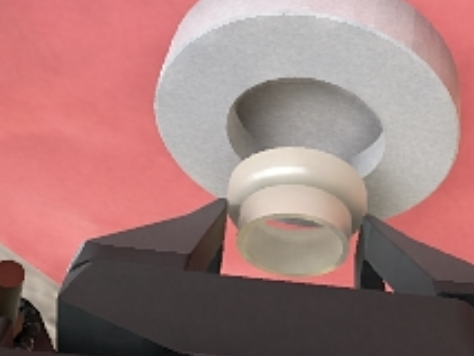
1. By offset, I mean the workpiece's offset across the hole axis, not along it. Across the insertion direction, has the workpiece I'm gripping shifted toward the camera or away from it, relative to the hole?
It has shifted away from the camera.

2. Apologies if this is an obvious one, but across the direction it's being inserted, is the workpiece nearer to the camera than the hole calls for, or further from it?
further

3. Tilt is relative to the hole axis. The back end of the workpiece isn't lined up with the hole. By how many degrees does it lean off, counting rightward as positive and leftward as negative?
+4°

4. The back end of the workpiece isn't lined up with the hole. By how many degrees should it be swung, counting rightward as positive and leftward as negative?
-4°
